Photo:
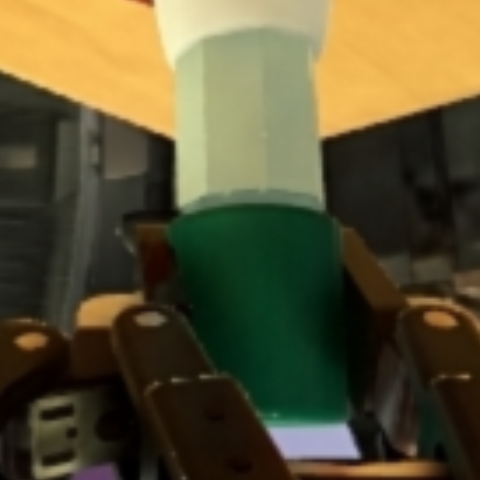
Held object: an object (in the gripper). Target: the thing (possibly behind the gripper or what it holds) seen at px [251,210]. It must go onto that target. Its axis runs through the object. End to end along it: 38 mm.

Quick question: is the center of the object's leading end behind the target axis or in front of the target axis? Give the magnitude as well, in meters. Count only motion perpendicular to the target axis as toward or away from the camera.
Can't tell exactly from this view: somewhere between 0.0010 m in front and 0.0100 m behind. A closer look or another angle would help.

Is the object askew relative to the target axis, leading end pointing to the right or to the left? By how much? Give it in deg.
1 degree right

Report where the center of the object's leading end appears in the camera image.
[252, 225]

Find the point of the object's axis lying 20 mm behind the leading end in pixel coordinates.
[254, 326]

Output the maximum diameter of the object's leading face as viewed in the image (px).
176

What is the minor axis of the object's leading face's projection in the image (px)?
47

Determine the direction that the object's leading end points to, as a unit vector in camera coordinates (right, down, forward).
[0.03, -0.96, 0.29]

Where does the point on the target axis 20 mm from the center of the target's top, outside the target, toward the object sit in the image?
[256, 310]

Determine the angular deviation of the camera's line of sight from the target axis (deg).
74

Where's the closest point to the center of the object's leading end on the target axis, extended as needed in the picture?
[251, 223]

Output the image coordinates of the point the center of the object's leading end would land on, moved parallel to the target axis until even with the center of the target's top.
[251, 212]
